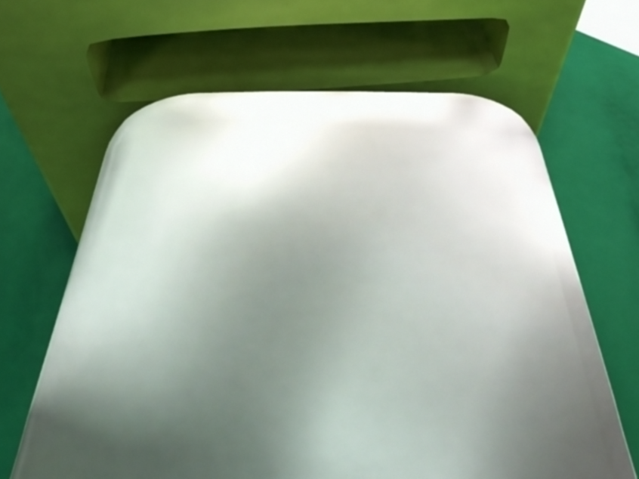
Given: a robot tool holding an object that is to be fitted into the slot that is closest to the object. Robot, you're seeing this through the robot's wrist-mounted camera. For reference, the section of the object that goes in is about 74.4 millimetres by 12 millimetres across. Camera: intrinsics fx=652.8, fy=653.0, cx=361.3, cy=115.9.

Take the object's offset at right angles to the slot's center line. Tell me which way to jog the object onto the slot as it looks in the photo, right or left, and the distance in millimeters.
Left, 2.3 millimeters

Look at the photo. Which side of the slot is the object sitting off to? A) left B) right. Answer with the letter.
B

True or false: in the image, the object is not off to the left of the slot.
True

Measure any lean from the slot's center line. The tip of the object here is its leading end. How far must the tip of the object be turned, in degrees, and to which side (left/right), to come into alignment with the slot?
6 degrees, left

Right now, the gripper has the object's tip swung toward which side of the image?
Right

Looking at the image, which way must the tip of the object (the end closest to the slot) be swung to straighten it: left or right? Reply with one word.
left

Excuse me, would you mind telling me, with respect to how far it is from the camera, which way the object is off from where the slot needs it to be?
Too far from the camera

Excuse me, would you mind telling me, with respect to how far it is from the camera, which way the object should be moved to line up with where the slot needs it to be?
Nearer the camera
